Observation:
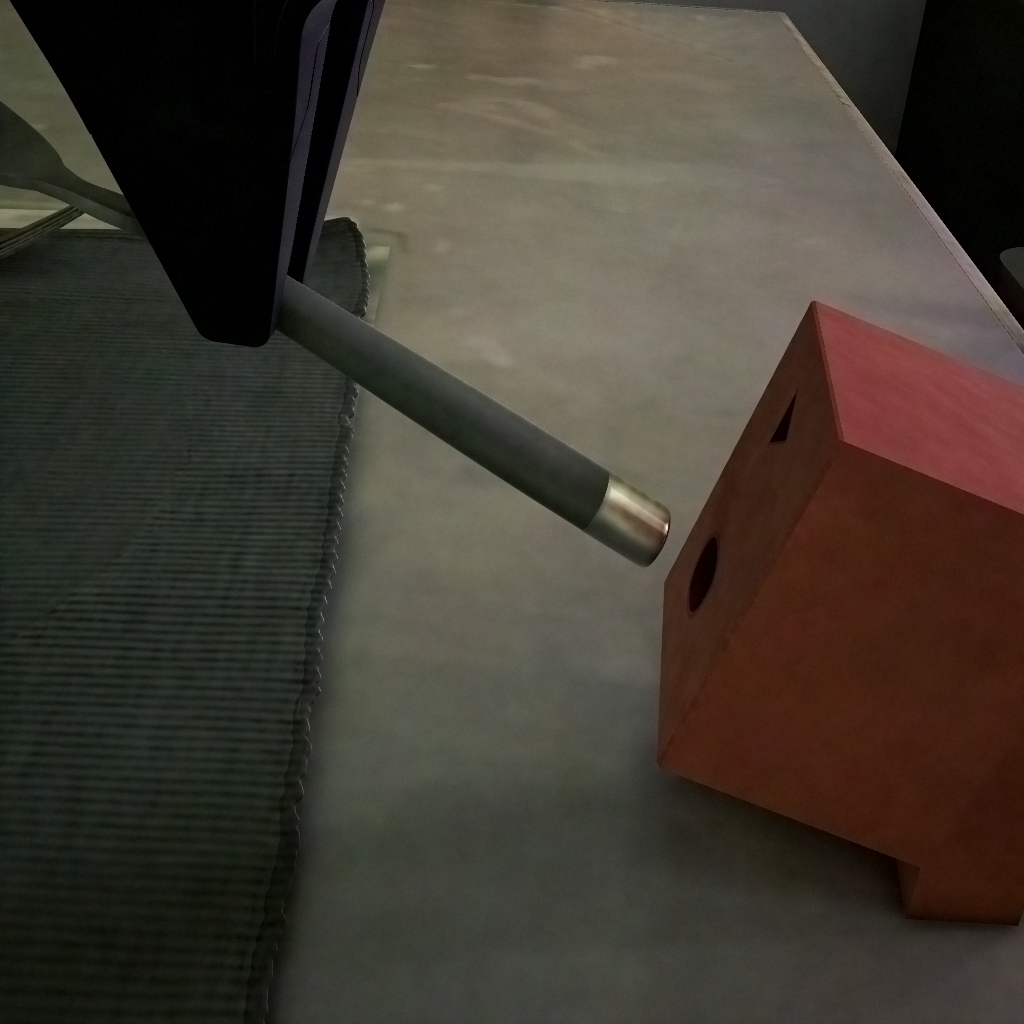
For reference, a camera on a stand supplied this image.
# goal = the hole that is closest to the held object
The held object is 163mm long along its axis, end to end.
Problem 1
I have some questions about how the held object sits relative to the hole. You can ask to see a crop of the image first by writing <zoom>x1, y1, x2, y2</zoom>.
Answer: <zoom>380, 320, 810, 750</zoom>
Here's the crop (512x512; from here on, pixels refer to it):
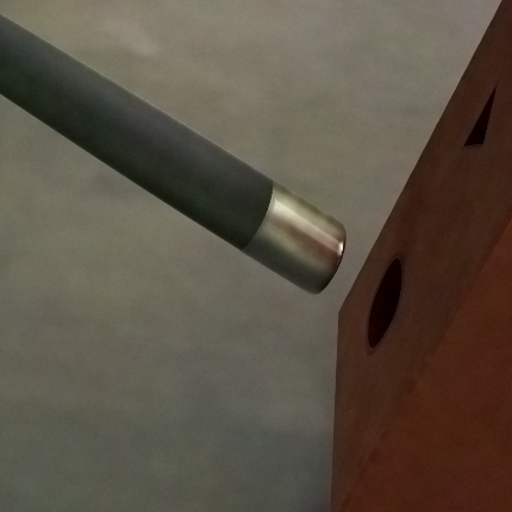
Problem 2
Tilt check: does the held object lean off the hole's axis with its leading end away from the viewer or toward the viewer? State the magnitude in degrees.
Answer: 4 degrees away
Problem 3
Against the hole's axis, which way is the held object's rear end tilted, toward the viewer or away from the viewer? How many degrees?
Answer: 4 degrees toward
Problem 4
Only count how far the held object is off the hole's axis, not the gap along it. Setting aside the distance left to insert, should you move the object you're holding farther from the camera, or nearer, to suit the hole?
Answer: Farther
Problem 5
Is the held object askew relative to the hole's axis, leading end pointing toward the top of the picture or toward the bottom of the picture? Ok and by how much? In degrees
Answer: 8 degrees down
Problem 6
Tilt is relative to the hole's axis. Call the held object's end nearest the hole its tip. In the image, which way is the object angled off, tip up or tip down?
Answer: Tip down
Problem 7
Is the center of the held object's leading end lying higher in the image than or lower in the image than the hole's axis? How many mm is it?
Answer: 2.8 mm higher
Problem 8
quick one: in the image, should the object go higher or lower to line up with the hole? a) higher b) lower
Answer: b
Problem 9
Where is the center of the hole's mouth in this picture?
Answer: [384, 303]
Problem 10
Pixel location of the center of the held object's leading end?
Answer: [330, 260]
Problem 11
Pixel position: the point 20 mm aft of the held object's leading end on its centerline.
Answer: [207, 190]
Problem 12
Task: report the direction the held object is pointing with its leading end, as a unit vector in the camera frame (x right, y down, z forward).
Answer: [0.86, 0.49, 0.14]
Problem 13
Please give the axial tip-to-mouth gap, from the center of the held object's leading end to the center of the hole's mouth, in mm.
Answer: 10.1
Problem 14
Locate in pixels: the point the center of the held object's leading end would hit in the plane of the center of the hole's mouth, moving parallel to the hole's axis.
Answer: [397, 287]
